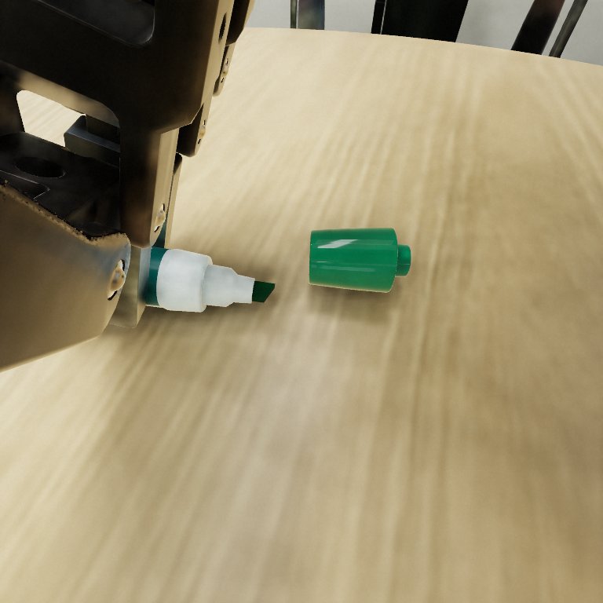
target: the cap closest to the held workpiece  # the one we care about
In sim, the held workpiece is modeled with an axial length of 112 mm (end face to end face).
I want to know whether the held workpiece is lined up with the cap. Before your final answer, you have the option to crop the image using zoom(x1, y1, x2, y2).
zoom(130, 180, 350, 400)
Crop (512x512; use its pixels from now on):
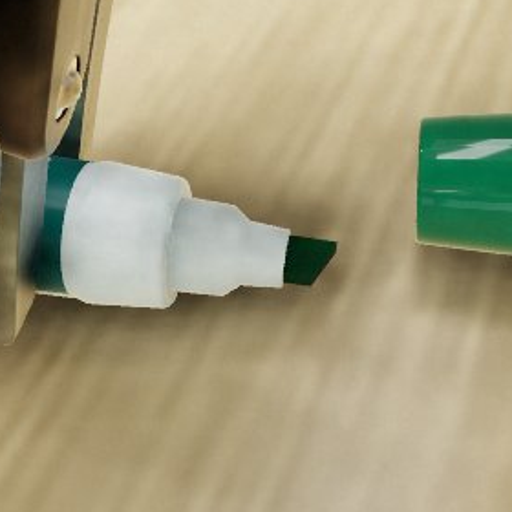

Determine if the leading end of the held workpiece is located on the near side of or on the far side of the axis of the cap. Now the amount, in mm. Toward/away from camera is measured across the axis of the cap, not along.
Can't tell exactly from this view: somewhere between 17.0 mm to the near side and 1.0 mm to the far side. A closer look or another angle would help.

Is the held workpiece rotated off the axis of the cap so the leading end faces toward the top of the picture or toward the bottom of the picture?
Down

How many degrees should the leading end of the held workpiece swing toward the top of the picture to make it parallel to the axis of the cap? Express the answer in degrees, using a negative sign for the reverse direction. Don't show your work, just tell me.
6.2
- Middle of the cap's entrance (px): (417, 180)
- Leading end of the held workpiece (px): (335, 258)
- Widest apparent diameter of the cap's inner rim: 109 px
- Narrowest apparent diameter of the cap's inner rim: 1 px
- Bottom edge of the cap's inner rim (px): (415, 235)
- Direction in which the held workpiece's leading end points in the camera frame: [0.99, 0.14, 0.09]
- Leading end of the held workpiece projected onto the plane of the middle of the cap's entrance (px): (414, 261)
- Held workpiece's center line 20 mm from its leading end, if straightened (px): (175, 252)
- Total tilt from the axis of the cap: 8.4 degrees
